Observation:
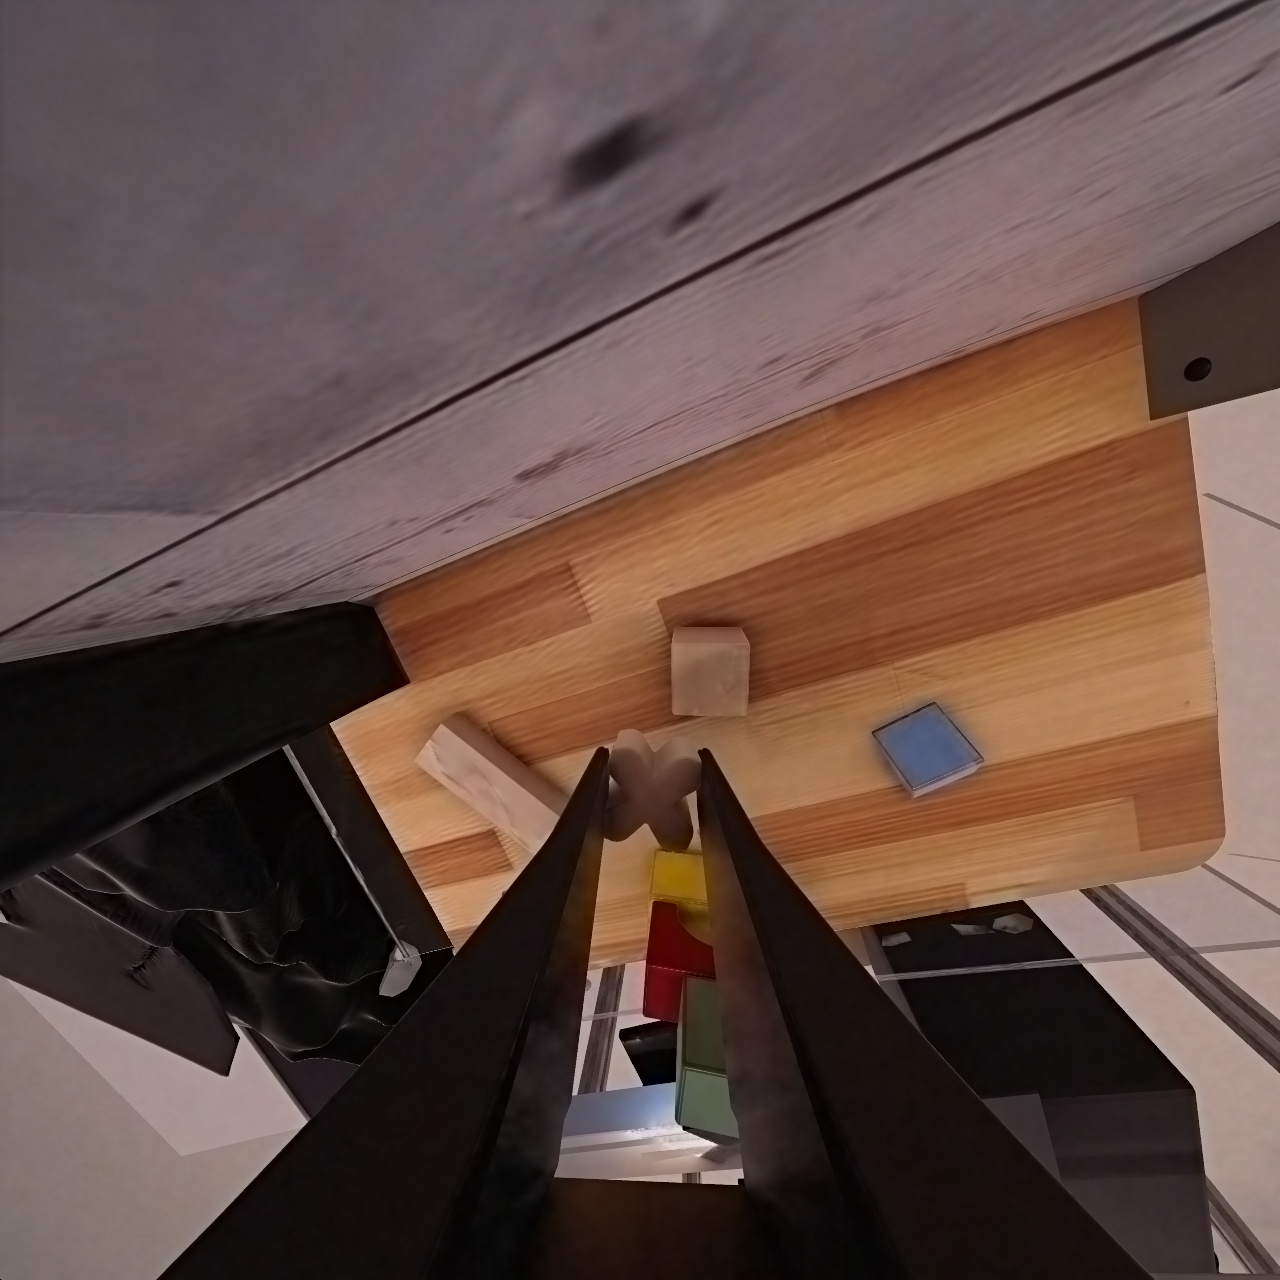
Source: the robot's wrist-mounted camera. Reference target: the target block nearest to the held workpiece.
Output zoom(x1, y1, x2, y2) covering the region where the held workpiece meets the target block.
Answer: zoom(460, 510, 810, 860)
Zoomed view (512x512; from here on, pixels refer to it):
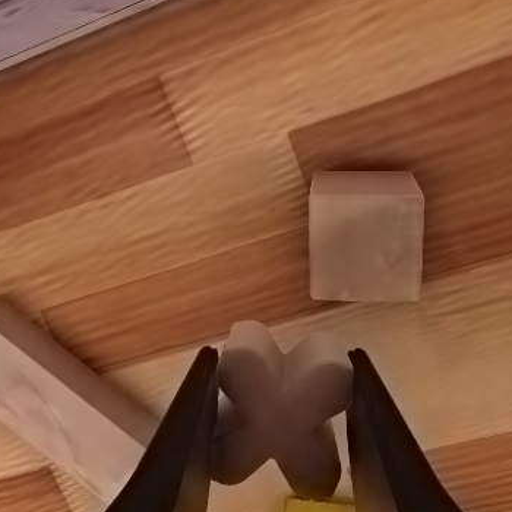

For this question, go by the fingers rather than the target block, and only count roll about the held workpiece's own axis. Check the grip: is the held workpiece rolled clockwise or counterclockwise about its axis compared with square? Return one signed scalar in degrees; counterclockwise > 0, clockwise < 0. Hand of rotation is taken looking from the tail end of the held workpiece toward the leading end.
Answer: -8

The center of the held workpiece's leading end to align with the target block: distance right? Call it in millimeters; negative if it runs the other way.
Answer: +19.1

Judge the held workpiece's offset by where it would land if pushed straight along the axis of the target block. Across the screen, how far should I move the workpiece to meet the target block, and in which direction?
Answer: 19.1 mm to the right

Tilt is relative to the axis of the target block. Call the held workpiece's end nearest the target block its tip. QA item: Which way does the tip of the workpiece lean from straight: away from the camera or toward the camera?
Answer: The tip leans 15° away from the camera.

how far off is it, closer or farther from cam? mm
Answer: farther, 19.2 mm

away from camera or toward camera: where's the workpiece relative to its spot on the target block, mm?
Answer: away from camera, 19.2 mm

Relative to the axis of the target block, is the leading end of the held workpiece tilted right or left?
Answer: Left

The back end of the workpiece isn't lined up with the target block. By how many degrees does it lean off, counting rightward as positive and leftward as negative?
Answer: +5°

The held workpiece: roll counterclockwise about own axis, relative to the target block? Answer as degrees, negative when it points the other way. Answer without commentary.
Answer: -9

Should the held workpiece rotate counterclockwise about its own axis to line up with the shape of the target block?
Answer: Yes
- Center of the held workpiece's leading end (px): (279, 381)
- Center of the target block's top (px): (365, 250)
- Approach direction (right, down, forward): [0.12, -0.25, 0.96]
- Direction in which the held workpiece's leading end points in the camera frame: [0.04, 0.01, 1.00]
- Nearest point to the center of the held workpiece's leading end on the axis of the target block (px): (372, 308)
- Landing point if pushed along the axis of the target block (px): (291, 311)
